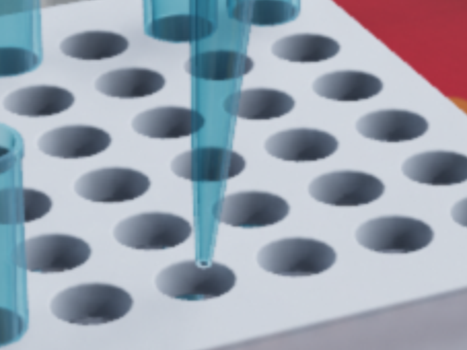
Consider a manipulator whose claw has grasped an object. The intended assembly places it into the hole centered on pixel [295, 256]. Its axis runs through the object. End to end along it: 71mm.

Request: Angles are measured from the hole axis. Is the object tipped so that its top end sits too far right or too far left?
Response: right
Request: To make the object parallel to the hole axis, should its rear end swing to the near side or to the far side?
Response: Far side
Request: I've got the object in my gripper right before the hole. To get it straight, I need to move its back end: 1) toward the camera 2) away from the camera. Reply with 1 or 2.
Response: 2
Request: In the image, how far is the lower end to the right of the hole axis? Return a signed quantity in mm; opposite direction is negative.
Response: -8.7
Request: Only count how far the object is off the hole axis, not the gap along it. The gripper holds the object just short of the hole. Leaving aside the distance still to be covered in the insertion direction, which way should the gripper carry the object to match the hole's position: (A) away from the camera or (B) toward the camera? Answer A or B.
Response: A
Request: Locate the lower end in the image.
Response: (203, 263)
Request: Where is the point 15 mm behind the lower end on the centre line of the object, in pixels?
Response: (212, 127)
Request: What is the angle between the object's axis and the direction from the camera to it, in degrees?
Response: 55.6
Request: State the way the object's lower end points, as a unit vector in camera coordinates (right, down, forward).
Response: [-0.07, 0.83, 0.55]
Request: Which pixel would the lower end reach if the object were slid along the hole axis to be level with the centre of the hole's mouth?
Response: (204, 278)
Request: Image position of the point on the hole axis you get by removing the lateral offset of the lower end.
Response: (295, 241)
